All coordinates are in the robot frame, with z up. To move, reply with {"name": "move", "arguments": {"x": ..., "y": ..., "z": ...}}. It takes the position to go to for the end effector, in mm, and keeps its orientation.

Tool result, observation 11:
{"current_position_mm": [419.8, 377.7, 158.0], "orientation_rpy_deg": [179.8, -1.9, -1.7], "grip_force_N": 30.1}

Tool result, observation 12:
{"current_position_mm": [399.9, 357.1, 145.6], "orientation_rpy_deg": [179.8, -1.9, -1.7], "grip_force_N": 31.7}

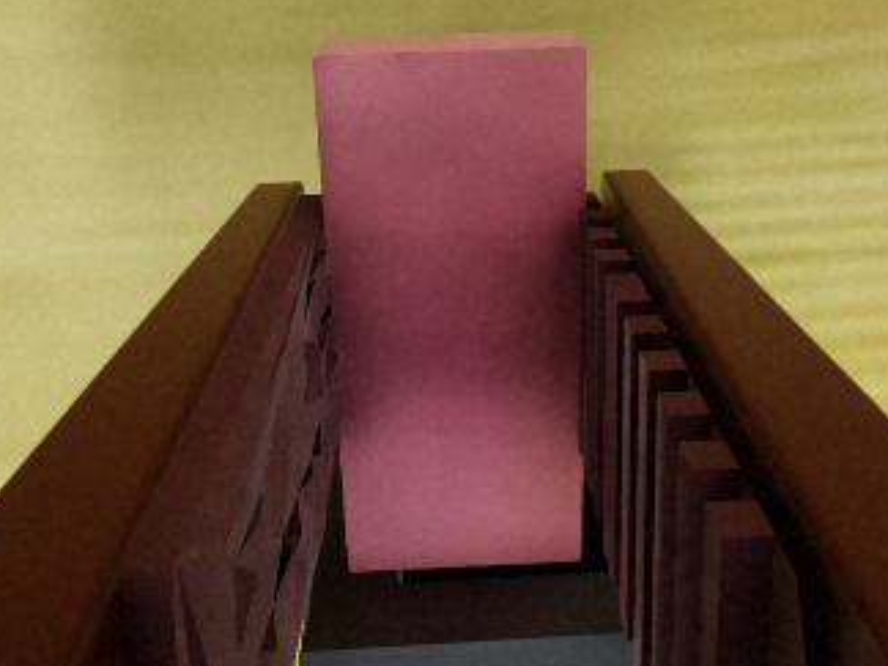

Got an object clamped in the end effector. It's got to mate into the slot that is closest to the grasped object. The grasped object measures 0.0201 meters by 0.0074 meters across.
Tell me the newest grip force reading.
31.7 N
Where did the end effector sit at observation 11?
[419.8, 377.7, 158.0]
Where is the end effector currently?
[399.9, 357.1, 145.6]
